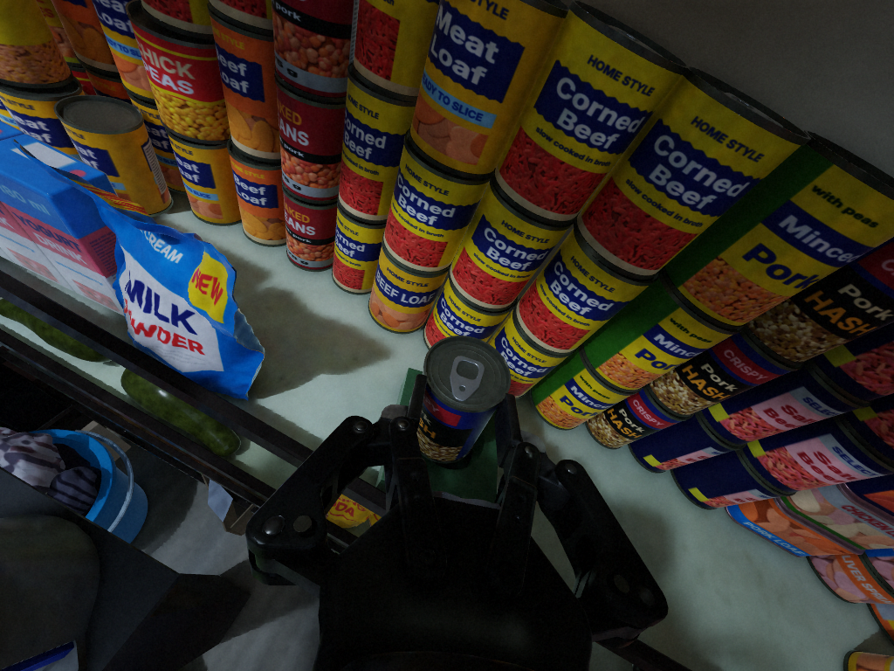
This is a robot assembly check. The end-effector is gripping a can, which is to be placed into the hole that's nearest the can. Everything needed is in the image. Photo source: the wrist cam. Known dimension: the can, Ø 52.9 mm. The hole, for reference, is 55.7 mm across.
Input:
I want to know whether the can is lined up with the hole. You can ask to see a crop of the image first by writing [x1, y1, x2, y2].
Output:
[370, 350, 520, 500]
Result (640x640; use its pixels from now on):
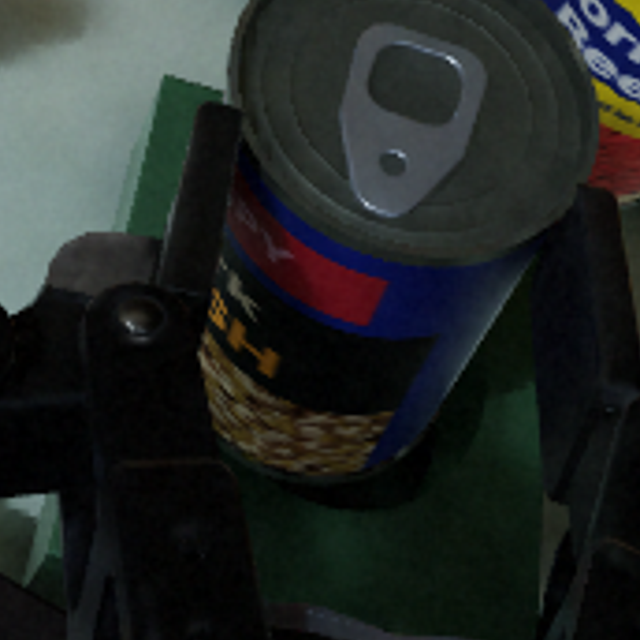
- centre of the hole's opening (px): x=347, y=353
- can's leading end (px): x=311, y=337
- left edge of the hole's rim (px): x=202, y=337
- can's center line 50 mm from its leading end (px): x=368, y=199
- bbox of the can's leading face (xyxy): [166, 207, 450, 485]
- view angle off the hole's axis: 27°
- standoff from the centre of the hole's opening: 5 mm
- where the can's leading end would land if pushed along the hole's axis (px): x=303, y=347
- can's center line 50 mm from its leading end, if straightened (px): x=403, y=223
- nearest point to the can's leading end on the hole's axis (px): x=356, y=343

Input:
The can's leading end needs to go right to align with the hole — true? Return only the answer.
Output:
yes

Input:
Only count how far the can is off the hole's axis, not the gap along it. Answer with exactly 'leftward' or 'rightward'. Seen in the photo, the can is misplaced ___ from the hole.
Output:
leftward

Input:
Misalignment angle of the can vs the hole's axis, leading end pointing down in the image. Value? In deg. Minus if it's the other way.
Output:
4

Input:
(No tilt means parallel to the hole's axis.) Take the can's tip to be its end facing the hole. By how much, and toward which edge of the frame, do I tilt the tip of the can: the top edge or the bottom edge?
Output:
4° toward the top edge

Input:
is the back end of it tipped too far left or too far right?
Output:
left

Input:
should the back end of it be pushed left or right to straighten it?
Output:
right

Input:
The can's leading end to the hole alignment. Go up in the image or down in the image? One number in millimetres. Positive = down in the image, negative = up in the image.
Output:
0
